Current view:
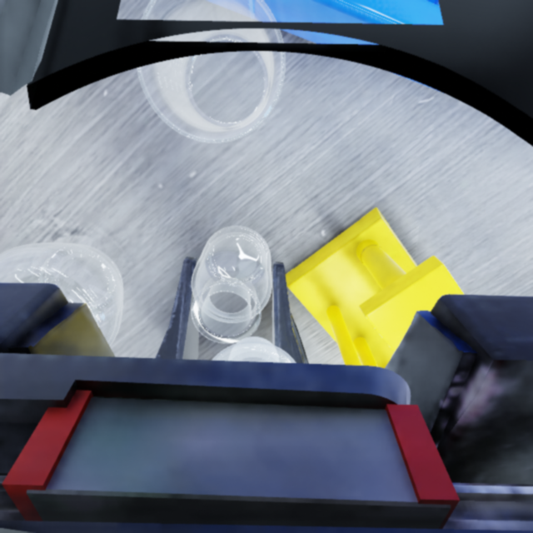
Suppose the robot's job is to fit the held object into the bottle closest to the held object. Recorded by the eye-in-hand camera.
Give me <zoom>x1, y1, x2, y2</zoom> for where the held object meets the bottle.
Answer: <zoom>160, 240, 320, 400</zoom>
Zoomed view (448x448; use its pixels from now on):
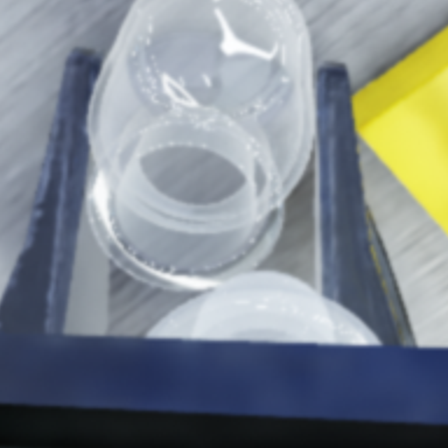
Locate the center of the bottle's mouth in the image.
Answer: x=184, y=210
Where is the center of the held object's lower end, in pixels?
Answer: x=263, y=331
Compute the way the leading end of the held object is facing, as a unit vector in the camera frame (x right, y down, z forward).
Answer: [-0.02, -0.30, 0.95]
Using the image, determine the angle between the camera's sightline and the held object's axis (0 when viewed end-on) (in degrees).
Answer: 31.9°
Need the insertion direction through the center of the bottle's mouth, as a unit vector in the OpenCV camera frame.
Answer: [-0.01, -0.37, 0.93]
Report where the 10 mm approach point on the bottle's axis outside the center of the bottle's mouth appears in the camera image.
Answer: x=178, y=242
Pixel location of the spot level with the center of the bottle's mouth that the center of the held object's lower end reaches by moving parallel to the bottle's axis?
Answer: x=265, y=275
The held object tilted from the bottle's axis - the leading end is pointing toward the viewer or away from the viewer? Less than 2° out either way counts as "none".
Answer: away
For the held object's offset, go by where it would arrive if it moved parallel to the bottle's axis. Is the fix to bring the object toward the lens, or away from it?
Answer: Toward the lens, 11.1 mm.
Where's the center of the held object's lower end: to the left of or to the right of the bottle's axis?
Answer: right
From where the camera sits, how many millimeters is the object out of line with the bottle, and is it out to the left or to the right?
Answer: 14.9 mm, to the right
